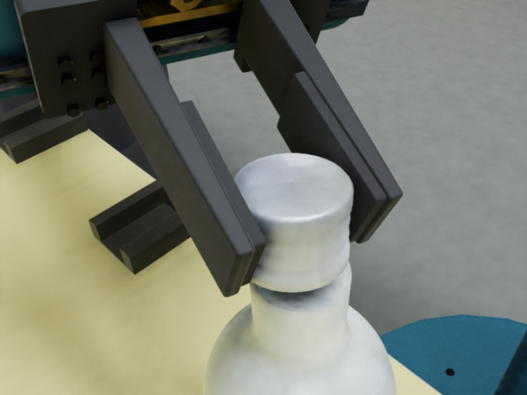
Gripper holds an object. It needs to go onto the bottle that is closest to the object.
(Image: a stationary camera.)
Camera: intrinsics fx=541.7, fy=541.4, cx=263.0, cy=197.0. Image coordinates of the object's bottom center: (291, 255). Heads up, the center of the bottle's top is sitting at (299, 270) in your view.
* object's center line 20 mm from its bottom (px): (291, 190)
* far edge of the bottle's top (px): (299, 233)
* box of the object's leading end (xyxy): [235, 221, 349, 295]
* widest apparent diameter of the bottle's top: 103 px
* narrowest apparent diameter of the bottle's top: 79 px
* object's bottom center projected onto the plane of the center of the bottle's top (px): (291, 272)
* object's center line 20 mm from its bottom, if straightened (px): (291, 198)
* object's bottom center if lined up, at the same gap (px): (300, 254)

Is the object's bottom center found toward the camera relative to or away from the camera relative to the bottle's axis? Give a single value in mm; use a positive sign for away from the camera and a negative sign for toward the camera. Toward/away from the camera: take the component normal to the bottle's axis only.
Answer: -0.4

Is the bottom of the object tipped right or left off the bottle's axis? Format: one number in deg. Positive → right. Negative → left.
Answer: 0.4

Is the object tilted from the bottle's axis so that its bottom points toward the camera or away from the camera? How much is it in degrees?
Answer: toward, 8.3°
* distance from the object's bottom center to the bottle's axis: 2.2 mm
